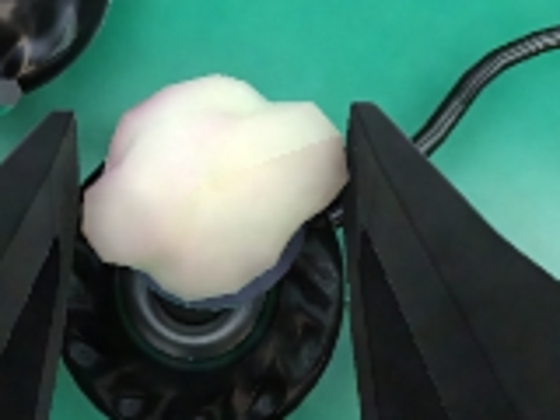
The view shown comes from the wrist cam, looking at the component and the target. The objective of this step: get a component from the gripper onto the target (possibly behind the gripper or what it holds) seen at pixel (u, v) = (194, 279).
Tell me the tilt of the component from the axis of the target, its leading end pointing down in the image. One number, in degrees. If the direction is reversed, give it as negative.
0
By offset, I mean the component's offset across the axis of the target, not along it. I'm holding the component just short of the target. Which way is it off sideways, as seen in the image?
Right.
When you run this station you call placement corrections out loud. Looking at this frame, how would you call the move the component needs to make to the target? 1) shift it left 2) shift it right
1
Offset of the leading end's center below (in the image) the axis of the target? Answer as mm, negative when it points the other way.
-9
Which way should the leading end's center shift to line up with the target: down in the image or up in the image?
down
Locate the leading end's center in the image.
(209, 202)
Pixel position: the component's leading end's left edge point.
(110, 202)
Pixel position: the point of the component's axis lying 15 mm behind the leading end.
(208, 191)
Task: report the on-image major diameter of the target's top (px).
162 px
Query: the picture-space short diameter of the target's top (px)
148 px
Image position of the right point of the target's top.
(269, 279)
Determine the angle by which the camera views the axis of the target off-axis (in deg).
1°
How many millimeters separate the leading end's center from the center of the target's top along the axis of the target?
Unclear when looking along the axis: about 0 to 9 mm. A look from the side would settle it.
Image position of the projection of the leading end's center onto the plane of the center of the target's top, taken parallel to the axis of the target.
(209, 202)
